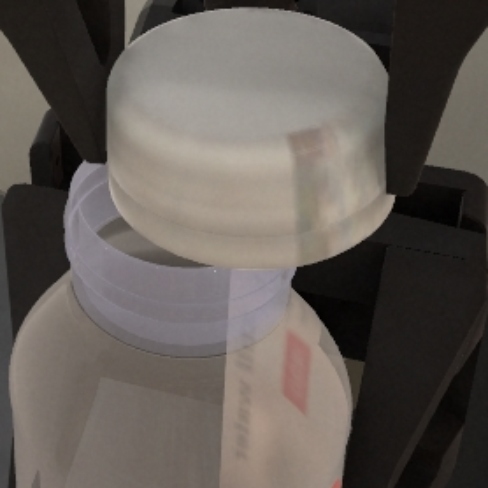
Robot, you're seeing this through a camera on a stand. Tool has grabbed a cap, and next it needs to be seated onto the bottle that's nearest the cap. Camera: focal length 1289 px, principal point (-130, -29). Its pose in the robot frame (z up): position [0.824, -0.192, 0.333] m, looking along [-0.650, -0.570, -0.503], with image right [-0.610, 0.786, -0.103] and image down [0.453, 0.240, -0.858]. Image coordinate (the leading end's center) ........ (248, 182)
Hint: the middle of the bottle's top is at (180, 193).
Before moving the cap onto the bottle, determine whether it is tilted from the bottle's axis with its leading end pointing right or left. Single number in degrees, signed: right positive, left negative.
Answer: 4

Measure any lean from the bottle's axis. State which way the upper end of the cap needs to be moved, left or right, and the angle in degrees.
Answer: Right, 4 degrees

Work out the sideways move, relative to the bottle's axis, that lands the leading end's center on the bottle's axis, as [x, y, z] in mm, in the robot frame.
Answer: [2.3, -10.0, 0.0]

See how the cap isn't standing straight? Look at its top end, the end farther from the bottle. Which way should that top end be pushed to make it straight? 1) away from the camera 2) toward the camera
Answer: 2

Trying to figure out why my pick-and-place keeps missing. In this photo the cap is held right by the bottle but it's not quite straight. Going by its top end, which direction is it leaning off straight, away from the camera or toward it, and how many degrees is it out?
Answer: Away from the camera, 2°

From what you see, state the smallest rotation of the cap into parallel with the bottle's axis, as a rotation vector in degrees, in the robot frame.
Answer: [-5, 0, 0]

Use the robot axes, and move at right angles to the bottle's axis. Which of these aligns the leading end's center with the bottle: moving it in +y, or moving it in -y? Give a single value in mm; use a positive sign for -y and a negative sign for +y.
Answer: 10

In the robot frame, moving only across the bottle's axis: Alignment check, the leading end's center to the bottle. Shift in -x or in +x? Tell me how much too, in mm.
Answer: +x, 2 mm

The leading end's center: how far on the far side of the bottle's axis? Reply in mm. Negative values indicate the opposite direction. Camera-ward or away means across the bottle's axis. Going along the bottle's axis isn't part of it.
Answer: -2

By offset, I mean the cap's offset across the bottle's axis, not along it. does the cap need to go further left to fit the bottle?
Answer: yes
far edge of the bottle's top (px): (185, 126)
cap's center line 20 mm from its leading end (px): (243, 72)
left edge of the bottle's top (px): (69, 184)
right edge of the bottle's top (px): (297, 203)
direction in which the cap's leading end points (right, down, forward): [0.17, 0.87, 0.46]
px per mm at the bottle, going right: 6.5
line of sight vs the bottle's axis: 50°
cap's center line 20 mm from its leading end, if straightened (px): (254, 75)
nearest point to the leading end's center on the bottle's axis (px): (181, 169)
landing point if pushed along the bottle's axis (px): (246, 207)
